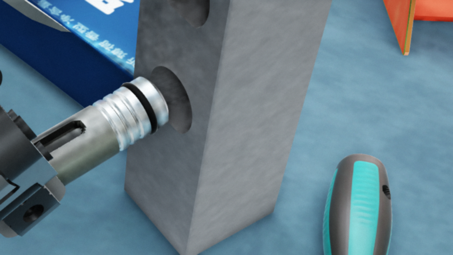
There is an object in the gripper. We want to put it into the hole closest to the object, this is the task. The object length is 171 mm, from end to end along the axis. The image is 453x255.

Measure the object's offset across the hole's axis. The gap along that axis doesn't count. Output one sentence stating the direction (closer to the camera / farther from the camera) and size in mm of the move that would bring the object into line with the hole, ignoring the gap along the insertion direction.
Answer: Move it 3.1 mm farther from the camera.
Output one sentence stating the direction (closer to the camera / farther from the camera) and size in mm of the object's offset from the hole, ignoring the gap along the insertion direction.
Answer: The object is 3.1 mm closer to the camera.
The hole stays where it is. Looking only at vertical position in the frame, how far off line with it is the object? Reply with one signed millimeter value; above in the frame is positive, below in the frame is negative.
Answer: +2.4 mm
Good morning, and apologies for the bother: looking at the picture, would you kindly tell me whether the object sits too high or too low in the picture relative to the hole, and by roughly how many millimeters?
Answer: Too high, by 2.4 mm
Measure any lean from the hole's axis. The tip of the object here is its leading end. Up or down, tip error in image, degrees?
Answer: Up 7°
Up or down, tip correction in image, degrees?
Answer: Down 7°
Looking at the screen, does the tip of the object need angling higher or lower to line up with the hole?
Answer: Lower
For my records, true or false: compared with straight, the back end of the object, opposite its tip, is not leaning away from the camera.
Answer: False
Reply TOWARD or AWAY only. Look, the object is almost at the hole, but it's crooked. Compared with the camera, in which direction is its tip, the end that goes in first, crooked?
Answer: TOWARD
